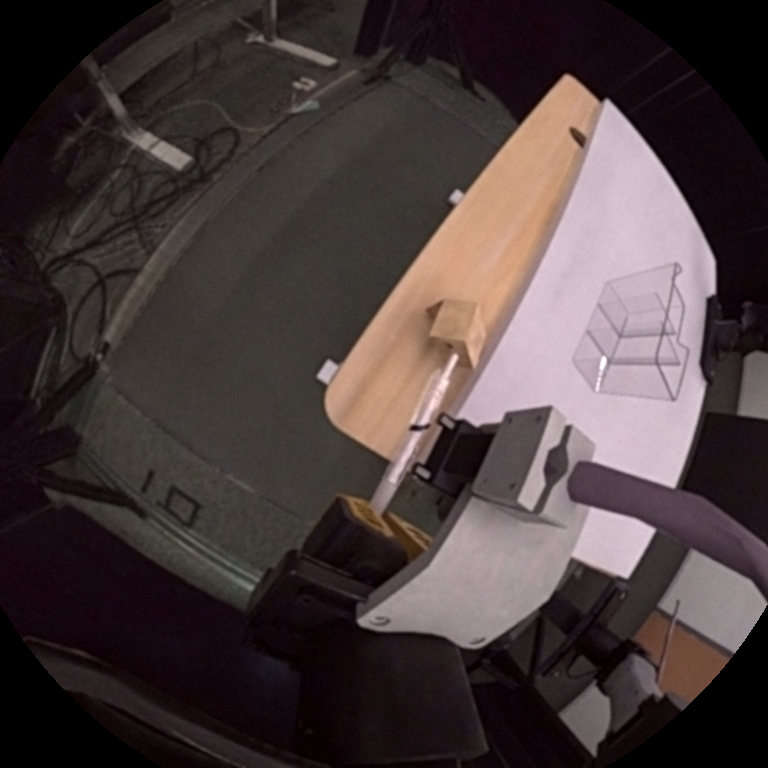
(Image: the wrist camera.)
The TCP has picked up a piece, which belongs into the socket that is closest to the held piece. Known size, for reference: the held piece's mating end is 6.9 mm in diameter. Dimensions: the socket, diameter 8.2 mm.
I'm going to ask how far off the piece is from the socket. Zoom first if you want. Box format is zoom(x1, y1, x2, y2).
zoom(410, 320, 510, 420)
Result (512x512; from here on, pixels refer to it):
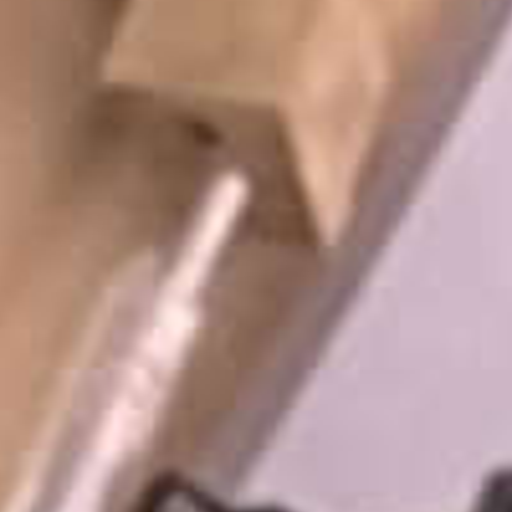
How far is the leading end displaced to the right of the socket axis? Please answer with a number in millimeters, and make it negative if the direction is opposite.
8
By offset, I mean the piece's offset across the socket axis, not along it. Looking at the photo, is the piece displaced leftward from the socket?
No
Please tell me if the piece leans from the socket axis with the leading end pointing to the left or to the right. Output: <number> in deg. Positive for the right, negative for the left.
5
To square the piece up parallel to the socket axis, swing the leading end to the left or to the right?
Left
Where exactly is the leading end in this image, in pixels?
x=236, y=170
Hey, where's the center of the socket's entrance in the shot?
x=191, y=129
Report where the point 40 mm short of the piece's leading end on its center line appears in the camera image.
x=109, y=430
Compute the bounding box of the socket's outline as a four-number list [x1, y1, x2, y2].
[162, 111, 220, 146]
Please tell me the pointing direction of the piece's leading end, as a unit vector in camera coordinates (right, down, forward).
[0.47, -0.84, 0.25]
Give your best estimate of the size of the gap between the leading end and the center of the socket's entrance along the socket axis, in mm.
3 mm
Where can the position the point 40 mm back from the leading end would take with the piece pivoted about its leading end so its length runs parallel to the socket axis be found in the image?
x=133, y=440
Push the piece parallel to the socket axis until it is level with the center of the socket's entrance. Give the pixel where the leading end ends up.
x=243, y=152
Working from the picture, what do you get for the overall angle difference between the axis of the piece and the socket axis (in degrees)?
5°
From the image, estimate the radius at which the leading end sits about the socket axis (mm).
8 mm
